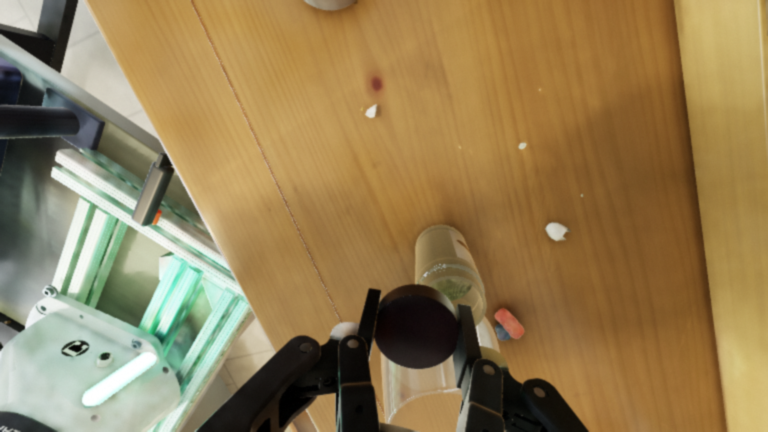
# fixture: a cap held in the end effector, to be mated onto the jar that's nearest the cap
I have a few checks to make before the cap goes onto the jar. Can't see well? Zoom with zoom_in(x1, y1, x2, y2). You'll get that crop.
zoom_in(280, 172, 540, 432)
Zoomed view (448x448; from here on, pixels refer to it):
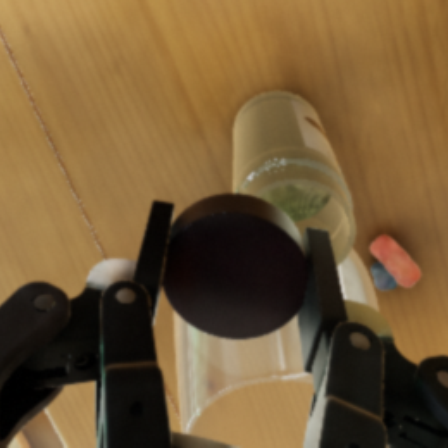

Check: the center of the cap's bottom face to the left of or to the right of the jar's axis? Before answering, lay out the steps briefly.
Leading end at (233, 255), jar at (295, 231)
Gap along the axis ≈ 9.7 mm
Pushed straight on, it lands at (233, 237)
Its miss has a component of 62.1 px to the left
Scale that way ≈ 3.03 px/mm
Offset = 62.1 / 3.03 = 20.5 mm
Answer: left

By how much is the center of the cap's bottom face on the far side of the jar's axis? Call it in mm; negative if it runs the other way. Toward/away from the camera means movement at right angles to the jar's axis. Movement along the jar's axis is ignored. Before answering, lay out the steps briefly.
Leading end at (233, 255), jar at (295, 231)
Gap along the axis ≈ 9.7 mm
Pushed straight on, it lands at (233, 237)
Its miss has a component of 2.8 px further from the camera
Scale that way ≈ 2.62 px/mm
Offset = 2.8 / 2.62 = 1.1 mm
Answer: 1.1
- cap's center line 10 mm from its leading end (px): (233, 275)
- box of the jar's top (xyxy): [238, 179, 354, 279]
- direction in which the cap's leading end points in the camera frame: [0.10, -0.27, 0.96]
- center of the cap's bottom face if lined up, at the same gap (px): (299, 249)
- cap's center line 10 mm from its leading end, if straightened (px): (233, 275)
